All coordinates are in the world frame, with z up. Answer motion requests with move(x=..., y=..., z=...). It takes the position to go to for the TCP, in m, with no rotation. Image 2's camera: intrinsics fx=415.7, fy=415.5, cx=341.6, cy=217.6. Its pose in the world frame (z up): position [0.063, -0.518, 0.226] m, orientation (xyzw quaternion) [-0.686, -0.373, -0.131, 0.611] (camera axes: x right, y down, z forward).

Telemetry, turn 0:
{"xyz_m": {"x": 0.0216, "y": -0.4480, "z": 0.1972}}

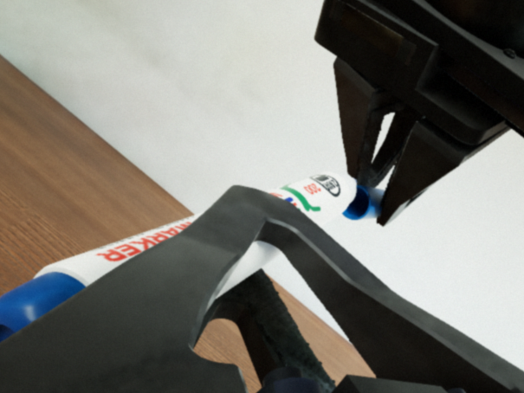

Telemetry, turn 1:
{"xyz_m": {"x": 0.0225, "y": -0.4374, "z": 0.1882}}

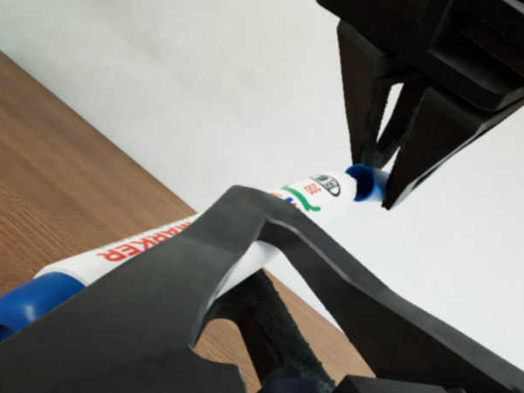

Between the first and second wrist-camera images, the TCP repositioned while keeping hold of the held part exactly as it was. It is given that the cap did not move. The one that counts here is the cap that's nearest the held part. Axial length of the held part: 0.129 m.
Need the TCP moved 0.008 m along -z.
move(x=0.0225, y=-0.4374, z=0.1802)
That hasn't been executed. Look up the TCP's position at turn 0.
{"x": 0.0216, "y": -0.4480, "z": 0.1972}
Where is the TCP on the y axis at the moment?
-0.4374
